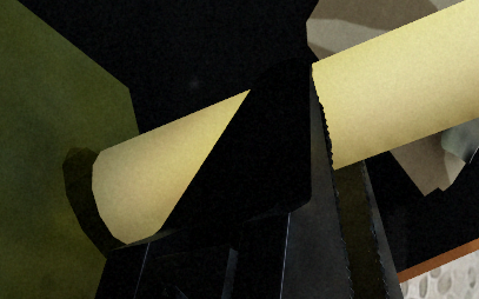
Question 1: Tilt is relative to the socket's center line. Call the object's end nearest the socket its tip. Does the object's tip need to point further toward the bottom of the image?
Yes

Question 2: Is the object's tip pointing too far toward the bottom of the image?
No

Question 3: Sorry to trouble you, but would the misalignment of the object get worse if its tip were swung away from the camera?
Yes

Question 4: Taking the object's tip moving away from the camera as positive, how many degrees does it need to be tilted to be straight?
-6°
